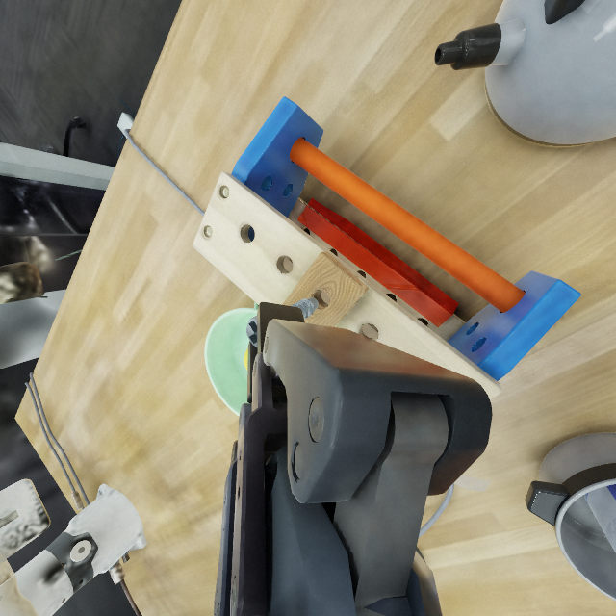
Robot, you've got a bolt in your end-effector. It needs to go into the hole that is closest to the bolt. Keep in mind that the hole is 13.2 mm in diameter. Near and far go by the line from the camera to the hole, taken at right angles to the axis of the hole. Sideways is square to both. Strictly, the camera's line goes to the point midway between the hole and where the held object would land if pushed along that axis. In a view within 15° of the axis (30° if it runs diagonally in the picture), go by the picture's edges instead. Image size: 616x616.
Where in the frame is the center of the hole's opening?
[320, 299]
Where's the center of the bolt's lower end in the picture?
[313, 303]
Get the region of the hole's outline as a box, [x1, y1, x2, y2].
[311, 290, 329, 308]
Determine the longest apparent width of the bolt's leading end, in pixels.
13
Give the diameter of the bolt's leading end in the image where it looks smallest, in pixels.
10
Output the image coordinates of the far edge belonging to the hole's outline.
[312, 303]
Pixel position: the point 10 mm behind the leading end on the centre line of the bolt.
[305, 308]
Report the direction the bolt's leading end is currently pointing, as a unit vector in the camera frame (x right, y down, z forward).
[0.53, -0.32, 0.78]
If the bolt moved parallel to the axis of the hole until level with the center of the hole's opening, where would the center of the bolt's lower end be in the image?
[322, 298]
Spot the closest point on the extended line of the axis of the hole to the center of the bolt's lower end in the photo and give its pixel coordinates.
[311, 304]
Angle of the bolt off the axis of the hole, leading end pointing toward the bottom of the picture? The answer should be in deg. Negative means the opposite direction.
-1
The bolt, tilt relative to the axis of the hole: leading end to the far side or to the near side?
Near side
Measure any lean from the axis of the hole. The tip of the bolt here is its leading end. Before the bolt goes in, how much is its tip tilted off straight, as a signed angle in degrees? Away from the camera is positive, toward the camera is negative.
-10°
